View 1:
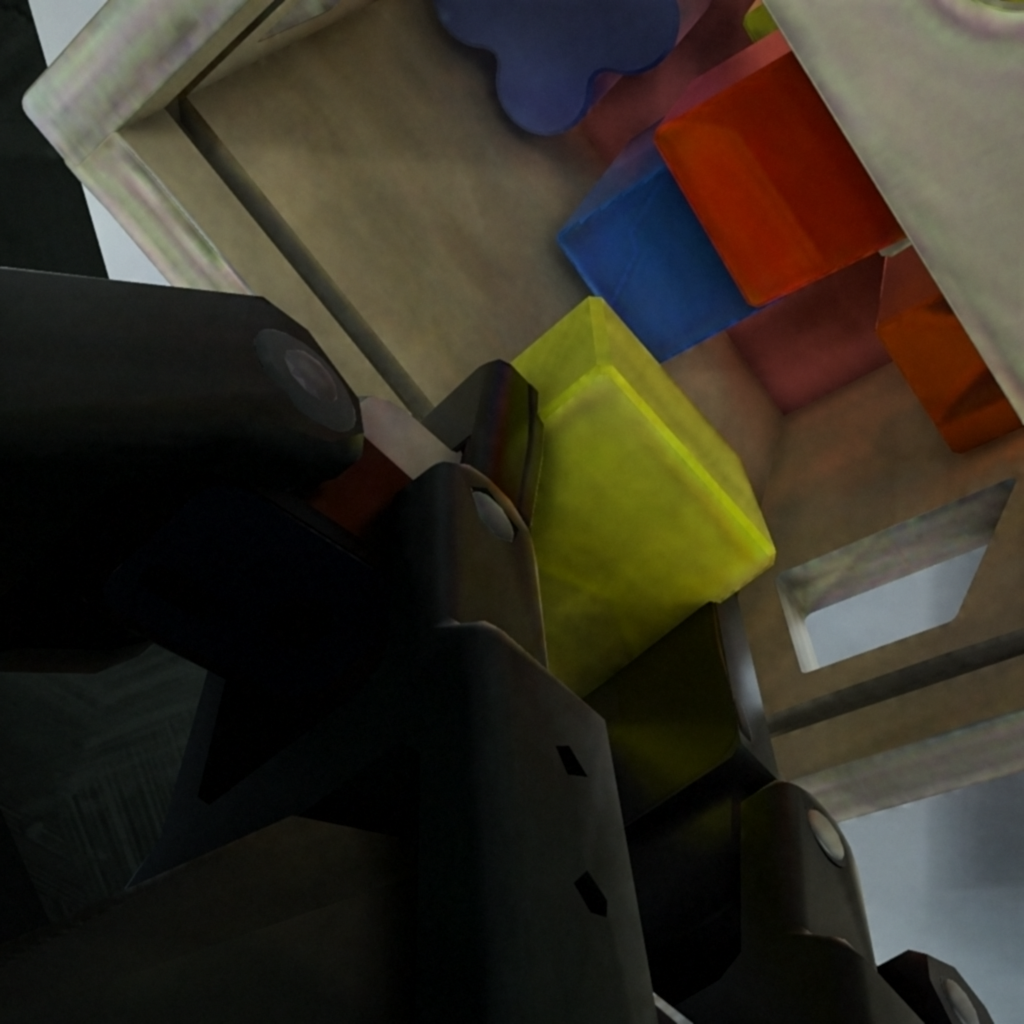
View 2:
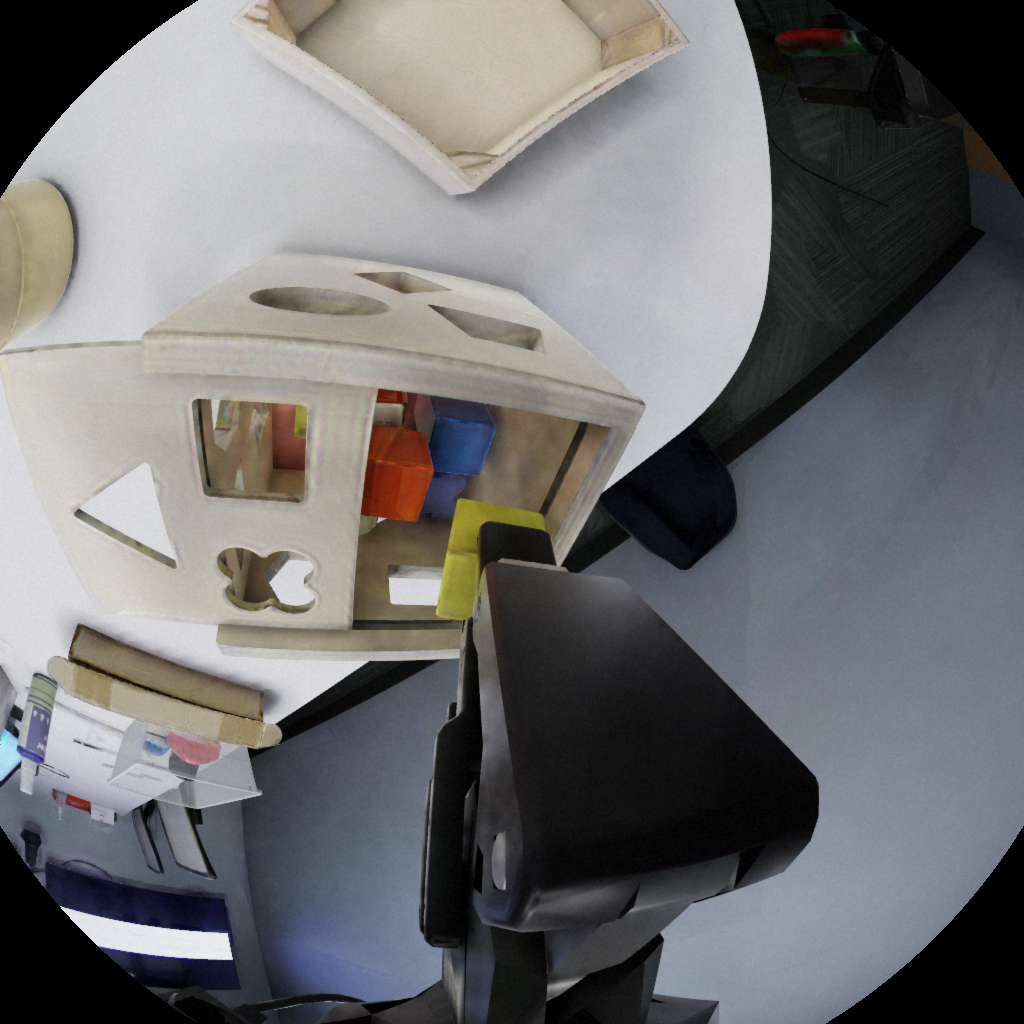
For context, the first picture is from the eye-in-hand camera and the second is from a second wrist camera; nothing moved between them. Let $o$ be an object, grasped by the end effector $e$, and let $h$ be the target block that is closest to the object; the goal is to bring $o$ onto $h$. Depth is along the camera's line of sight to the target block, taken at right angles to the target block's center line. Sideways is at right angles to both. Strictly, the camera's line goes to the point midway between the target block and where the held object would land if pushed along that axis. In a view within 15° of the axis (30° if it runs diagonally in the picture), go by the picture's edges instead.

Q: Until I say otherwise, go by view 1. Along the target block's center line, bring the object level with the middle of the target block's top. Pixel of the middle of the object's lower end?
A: [670, 277]

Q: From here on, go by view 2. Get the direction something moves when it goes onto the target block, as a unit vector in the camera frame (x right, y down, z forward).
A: [-0.27, -0.67, 0.69]

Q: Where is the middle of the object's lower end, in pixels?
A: [492, 538]

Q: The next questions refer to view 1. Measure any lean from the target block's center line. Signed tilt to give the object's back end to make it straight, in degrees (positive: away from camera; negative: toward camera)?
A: +14°

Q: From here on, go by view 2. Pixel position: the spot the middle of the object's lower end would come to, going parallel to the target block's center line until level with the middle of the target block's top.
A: [462, 446]

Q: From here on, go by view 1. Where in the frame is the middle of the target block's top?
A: [669, 266]

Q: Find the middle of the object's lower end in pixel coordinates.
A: [581, 450]

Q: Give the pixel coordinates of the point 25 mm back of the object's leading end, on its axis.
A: [586, 536]

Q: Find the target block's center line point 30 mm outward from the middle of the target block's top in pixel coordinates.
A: [630, 340]

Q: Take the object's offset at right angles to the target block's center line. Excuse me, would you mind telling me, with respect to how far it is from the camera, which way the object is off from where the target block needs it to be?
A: Too far from the camera

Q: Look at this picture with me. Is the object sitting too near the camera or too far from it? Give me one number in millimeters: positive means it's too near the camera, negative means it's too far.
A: -1.8 mm

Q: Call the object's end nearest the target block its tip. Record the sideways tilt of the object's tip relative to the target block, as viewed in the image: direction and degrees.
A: Left, 11°

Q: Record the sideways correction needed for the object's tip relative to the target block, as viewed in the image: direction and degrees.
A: Right, 11°

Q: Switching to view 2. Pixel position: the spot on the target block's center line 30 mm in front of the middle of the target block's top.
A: [471, 489]

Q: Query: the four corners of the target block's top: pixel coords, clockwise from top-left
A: [436, 417], [498, 427], [479, 477], [421, 471]

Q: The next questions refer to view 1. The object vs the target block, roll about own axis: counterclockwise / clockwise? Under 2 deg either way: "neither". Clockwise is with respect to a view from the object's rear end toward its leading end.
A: Counterclockwise

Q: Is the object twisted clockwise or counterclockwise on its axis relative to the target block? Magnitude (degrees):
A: Counterclockwise, 5 deg

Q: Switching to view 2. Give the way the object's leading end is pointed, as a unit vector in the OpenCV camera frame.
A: [0.00, -0.58, 0.81]

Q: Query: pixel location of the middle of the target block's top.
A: [459, 449]

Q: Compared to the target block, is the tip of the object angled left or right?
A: Right.

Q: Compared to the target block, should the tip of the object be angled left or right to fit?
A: Left.
